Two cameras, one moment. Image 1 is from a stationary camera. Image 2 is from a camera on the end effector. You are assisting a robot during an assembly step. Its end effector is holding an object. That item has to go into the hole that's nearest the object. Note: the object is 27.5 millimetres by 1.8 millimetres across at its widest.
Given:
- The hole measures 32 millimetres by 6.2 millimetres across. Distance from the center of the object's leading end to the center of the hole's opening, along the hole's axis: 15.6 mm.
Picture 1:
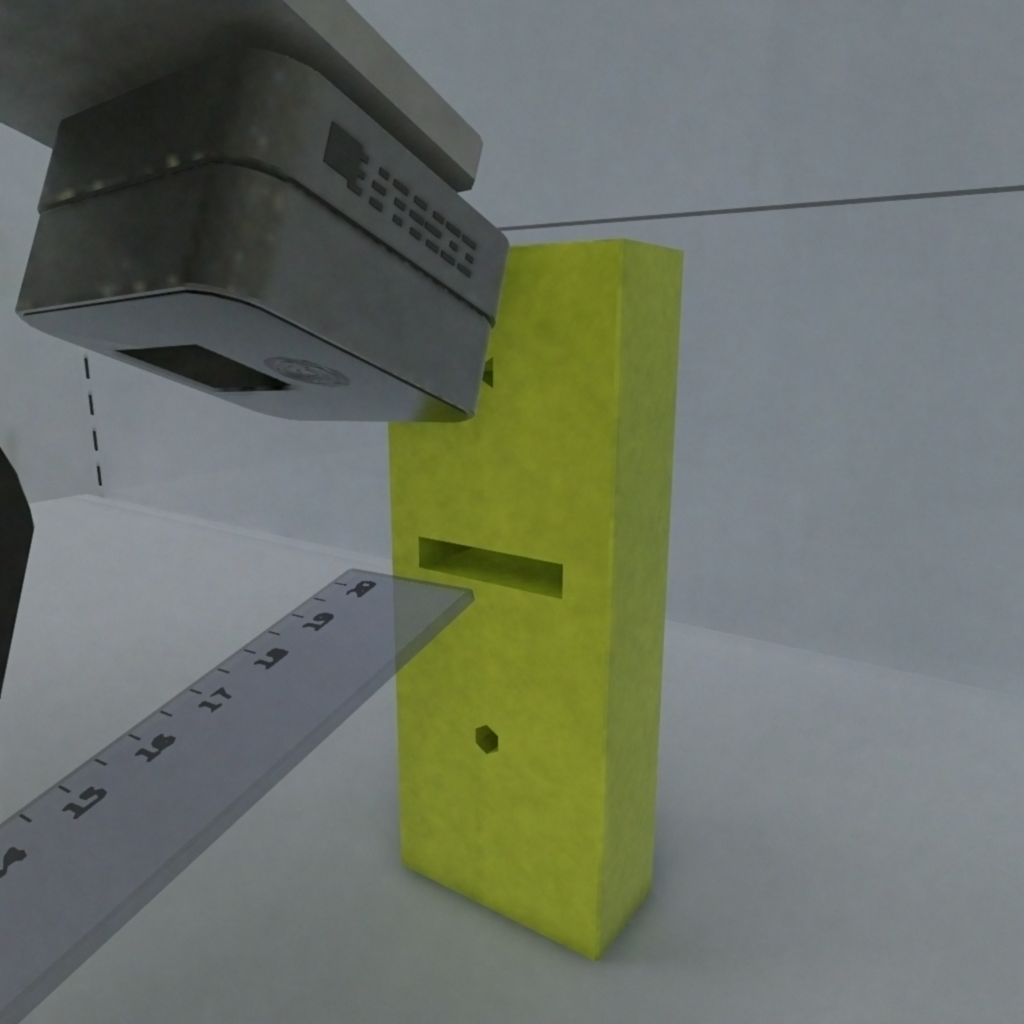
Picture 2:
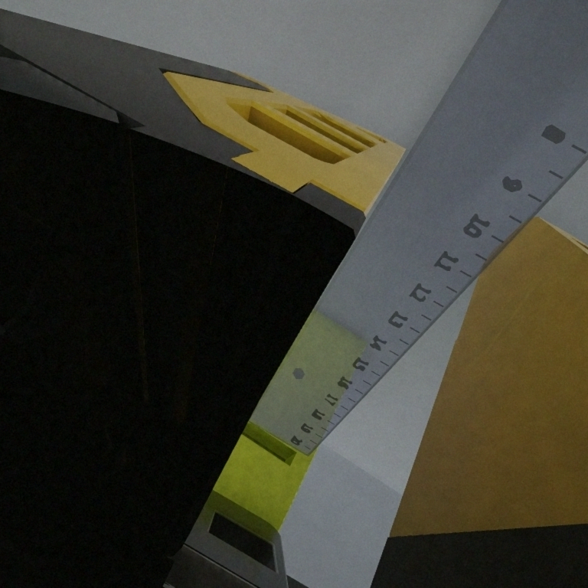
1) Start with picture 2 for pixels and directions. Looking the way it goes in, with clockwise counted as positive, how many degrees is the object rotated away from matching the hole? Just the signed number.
-3
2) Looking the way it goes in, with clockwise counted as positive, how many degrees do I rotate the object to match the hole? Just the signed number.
+3
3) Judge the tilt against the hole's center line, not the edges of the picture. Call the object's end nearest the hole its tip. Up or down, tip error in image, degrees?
Down 14°
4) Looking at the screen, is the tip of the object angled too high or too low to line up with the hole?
Too low
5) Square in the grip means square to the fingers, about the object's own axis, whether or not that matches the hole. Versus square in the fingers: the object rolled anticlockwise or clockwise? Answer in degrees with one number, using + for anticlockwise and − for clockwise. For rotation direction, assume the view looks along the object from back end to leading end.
-1
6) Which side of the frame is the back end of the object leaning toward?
Right
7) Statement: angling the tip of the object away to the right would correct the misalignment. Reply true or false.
true
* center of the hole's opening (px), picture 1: [486, 566]
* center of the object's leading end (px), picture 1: [410, 582]
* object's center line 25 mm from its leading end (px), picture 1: [301, 670]
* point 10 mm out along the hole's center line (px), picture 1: [451, 580]
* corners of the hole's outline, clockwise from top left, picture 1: [418, 536], [563, 564], [562, 599], [419, 567]
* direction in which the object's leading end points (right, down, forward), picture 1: [0.54, -0.45, 0.72]
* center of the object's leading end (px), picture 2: [278, 436]
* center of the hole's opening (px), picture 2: [261, 438]
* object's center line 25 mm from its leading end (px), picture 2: [303, 403]
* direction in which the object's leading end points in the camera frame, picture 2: [-0.37, 0.69, 0.62]
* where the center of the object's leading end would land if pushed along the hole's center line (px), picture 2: [269, 444]
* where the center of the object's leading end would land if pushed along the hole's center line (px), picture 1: [467, 560]
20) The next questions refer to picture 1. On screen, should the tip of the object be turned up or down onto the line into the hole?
down
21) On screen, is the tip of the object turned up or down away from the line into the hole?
up
